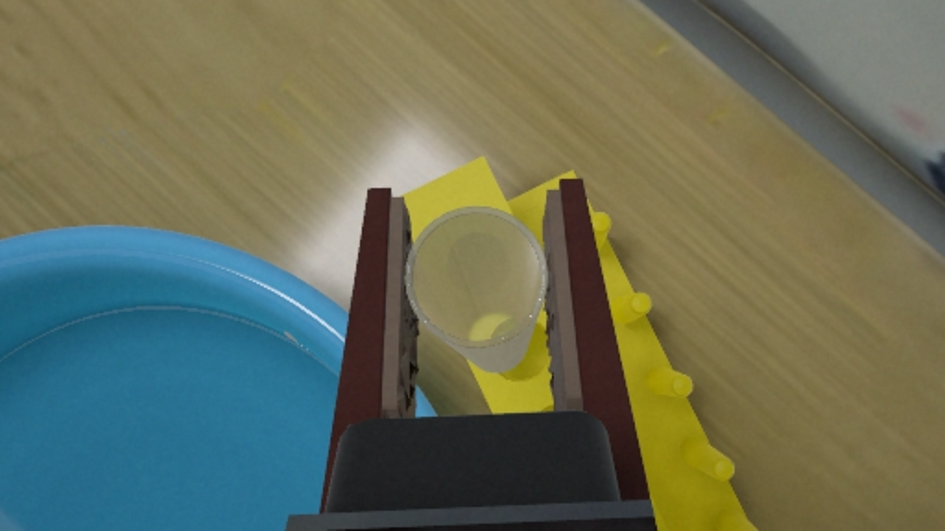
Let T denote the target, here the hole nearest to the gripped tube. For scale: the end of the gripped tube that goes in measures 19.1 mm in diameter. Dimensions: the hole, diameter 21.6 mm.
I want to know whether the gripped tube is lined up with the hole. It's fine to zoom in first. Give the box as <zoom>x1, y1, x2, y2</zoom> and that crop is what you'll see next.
<zoom>380, 240, 570, 430</zoom>
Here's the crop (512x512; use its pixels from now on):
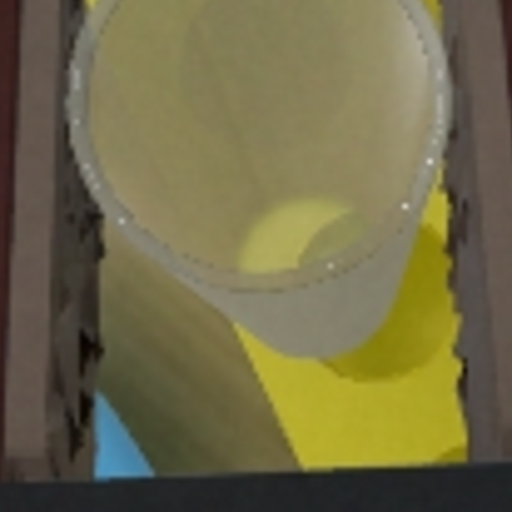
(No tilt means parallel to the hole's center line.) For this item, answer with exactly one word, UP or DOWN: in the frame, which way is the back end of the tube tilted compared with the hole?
UP
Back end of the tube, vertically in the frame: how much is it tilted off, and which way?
2.4°, up
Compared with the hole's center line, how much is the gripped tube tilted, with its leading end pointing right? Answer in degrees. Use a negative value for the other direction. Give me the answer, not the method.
-0.7
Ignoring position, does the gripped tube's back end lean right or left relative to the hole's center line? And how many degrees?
right, 0.7 deg
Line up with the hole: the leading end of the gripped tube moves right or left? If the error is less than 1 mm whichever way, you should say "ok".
right
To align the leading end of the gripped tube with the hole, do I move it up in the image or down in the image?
down
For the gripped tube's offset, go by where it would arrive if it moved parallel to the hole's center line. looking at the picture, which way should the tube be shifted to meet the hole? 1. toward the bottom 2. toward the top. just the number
1
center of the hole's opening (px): [377, 295]
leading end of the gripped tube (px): [313, 278]
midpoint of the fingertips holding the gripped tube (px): [264, 0]
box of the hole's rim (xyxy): [289, 207, 465, 383]
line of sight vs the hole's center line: 0.3 deg
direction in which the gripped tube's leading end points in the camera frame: [0.04, 0.12, 0.99]
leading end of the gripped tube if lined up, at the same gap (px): [376, 296]
